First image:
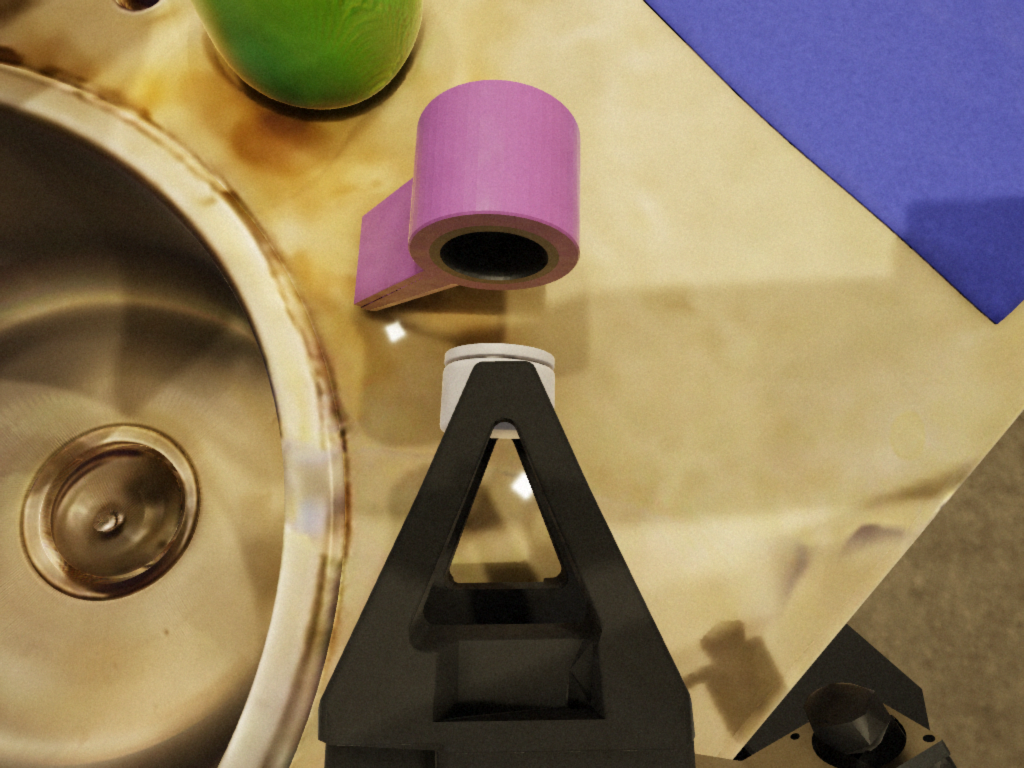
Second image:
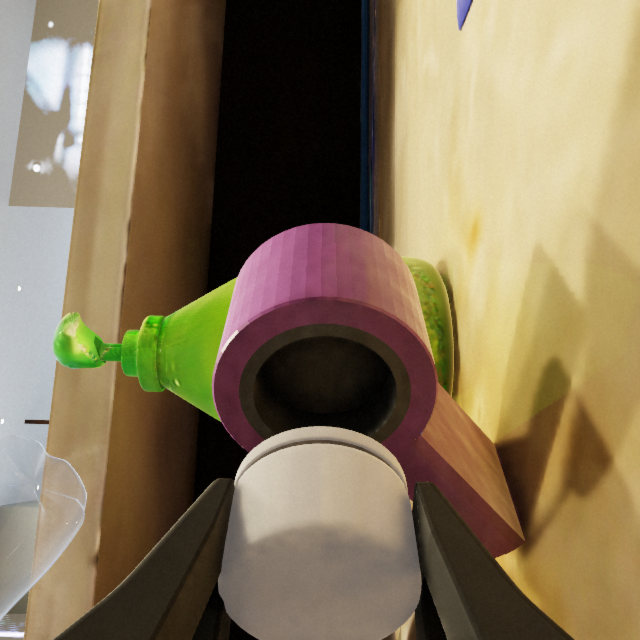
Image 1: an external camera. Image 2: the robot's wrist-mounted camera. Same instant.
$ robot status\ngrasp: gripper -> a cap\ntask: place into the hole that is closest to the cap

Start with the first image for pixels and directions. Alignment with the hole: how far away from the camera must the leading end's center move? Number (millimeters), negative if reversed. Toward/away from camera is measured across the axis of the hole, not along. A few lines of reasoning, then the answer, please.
The first image: leading end at x=499, y=357, hole at x=494, y=258
The second image: leading end at x=320, y=490, hole at x=324, y=396
Let g be the gap along the axis, d the offset away from the first image's camera, and s the offset to the right in the first image
s ≈ 2.7 mm
In the first image it looks 26.8 mm out along the axis: 0.9 g + 0.43 d = 26.8
In the second image it looks -0.8 mm across the axis (right is positive): 1.0 d + 0.03 s = -0.8
Solving: g = 30.2 mm, d = -0.9 mm
So: +0.9
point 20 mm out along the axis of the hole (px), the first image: x=491, y=323
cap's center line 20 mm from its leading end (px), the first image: x=497, y=429
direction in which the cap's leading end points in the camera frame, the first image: [0.03, -0.98, 0.19]
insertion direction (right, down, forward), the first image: [0.03, -0.98, 0.19]
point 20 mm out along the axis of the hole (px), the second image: x=324, y=461
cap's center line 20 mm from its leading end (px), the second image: x=319, y=589
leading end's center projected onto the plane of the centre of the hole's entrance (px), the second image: x=321, y=386
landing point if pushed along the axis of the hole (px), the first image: x=503, y=257
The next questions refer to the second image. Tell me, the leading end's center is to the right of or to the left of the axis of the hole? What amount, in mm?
left, 0.8 mm
